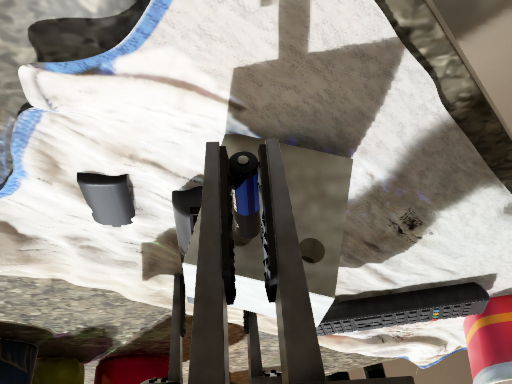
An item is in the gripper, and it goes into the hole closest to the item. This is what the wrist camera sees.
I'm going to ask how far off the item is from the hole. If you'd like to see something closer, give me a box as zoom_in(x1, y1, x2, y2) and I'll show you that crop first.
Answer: zoom_in(190, 170, 290, 270)
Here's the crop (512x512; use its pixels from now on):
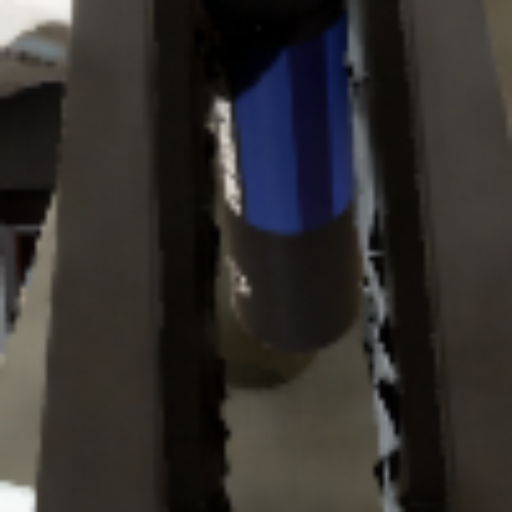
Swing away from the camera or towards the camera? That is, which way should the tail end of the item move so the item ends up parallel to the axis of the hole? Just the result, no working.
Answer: towards
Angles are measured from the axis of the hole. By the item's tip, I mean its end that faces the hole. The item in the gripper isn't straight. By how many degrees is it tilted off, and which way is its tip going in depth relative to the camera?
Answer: 3°, tip toward the camera
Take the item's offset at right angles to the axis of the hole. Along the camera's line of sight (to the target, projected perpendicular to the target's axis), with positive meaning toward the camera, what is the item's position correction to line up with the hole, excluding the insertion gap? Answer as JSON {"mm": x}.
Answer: {"mm": -1}
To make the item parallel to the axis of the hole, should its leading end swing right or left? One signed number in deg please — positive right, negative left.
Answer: -6
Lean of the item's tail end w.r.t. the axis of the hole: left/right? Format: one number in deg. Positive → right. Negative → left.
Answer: -6
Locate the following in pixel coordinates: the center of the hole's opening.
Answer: (252, 326)
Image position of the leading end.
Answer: (298, 302)
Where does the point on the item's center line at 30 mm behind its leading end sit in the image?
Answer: (281, 77)
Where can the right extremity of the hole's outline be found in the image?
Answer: (322, 334)
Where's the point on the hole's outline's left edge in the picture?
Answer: (182, 318)
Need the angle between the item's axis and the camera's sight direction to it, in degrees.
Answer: 31°
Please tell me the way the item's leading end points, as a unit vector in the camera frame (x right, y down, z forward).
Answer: [0.03, 0.58, 0.81]
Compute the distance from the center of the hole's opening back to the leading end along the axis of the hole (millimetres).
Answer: 7 mm
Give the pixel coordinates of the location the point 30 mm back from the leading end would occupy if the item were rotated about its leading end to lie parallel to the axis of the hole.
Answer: (326, 99)
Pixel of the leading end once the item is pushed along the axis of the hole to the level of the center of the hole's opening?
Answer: (293, 342)
